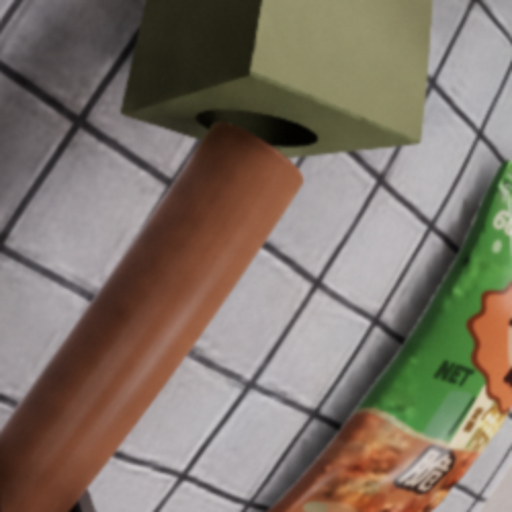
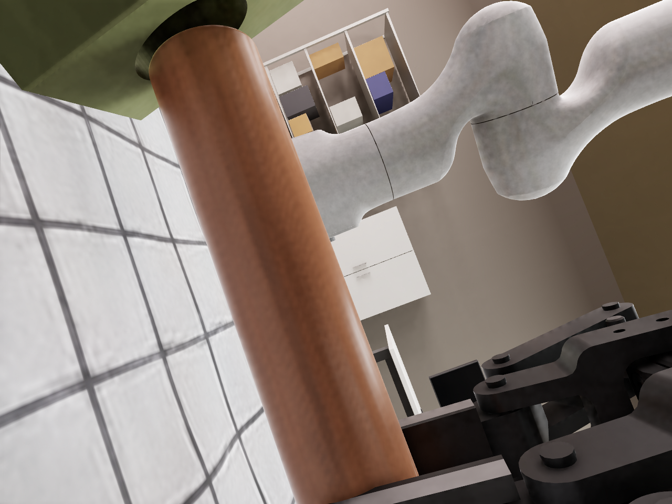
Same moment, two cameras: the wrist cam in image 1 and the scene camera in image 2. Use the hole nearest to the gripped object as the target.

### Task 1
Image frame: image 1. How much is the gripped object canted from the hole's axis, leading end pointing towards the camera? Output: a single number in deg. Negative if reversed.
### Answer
0

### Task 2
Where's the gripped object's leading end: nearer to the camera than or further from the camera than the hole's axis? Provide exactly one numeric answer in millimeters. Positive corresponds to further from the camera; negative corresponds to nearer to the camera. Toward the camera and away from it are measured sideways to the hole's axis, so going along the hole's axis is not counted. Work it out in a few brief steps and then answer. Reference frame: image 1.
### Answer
Image 1: leading end at (260, 150), hole at (256, 129)
Image 2: leading end at (204, 63), hole at (193, 39)
Let g be the gap along the axis, d the offset away from image 1's camera, and s the offset to the right in image 1
s ≈ 1.9 mm
In image 1 it looks 4.8 mm out along the axis: 0.97 g + 0.24 d = 4.8
In image 2 it looks -1.0 mm across the axis (right is positive): -0.8 d + 0.6 s = -1.0
Solving: g = 4.3 mm, d = 2.7 mm
So: 2.7

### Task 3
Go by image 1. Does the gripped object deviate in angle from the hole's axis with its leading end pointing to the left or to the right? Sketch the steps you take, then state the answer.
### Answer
Leading end at (260, 150)
50 mm back along its center line: (141, 323)
If it were straight, that would be at (218, 357)
The difference has a component of 82.8 px to the left
At about 4.25 px/mm, that's 82.8 / 4.25 = 19.5 mm
Its tail end leans asin(19.5 / 50) = 23° that way, so its leading end points to the right
So: right
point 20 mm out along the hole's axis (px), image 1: (241, 211)
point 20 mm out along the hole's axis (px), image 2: (246, 116)
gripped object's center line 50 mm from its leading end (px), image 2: (275, 258)
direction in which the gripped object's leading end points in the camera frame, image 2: [-0.35, -0.93, 0.10]
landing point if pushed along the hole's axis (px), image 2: (193, 46)
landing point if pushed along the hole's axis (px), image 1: (263, 133)

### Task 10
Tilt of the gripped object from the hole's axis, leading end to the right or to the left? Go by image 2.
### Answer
right

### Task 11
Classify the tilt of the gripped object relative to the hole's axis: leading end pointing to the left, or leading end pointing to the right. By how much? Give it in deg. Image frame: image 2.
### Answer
right, 14 degrees
